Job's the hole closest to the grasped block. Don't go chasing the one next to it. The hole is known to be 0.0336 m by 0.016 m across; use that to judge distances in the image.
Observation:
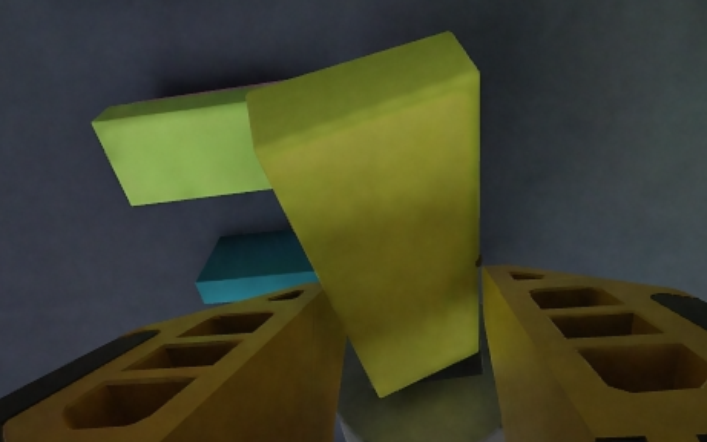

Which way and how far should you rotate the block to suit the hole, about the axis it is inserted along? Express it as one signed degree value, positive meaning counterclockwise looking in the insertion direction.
-18.2°

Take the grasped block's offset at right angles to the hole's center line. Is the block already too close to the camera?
Yes

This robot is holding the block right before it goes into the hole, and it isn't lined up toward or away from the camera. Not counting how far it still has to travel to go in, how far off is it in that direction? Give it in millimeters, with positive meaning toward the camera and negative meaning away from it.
+4 mm

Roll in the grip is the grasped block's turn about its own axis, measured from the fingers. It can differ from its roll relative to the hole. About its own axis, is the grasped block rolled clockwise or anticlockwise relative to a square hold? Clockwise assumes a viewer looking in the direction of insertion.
anticlockwise

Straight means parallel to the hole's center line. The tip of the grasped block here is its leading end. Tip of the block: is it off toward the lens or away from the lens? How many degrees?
Away from the lens, 18.9°

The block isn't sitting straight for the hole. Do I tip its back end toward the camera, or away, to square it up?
Away
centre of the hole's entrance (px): (426, 360)
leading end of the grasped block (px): (423, 355)
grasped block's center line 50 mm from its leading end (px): (402, 261)
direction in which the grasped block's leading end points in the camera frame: [0.11, 0.64, 0.76]
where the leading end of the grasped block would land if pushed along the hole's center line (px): (426, 373)
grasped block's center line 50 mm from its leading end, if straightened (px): (399, 205)
